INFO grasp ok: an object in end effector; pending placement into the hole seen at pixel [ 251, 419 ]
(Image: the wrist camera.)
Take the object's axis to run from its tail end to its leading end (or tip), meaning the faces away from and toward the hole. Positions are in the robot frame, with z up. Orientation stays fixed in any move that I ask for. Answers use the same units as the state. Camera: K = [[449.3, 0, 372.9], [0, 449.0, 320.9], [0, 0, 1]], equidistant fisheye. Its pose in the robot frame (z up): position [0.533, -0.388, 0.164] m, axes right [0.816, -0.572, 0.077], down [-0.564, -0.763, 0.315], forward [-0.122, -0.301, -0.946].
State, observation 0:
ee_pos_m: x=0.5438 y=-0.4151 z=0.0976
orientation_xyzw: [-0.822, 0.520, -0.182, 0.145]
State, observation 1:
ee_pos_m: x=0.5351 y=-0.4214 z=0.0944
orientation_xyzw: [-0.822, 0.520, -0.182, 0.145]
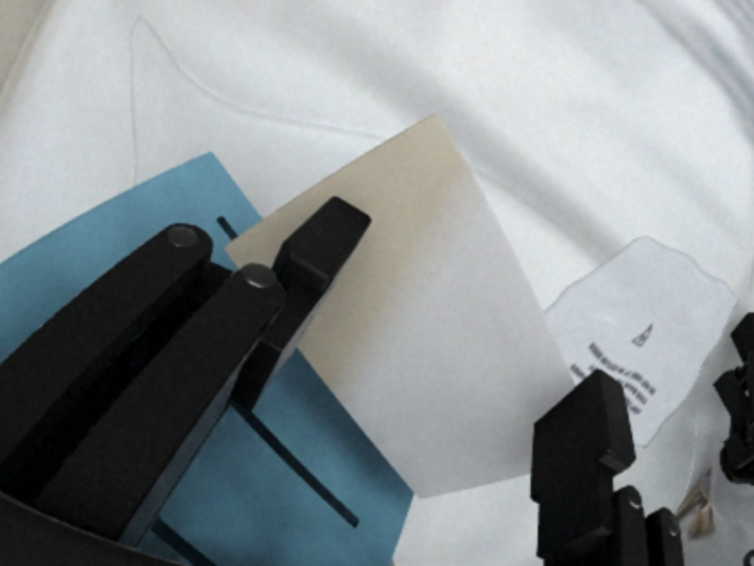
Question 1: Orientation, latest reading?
[-0.822, 0.520, -0.182, 0.145]

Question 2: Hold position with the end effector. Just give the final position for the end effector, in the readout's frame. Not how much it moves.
x=0.5351 y=-0.4214 z=0.0944

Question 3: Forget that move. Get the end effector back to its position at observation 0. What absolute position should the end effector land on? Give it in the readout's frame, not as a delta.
x=0.5438 y=-0.4151 z=0.0976
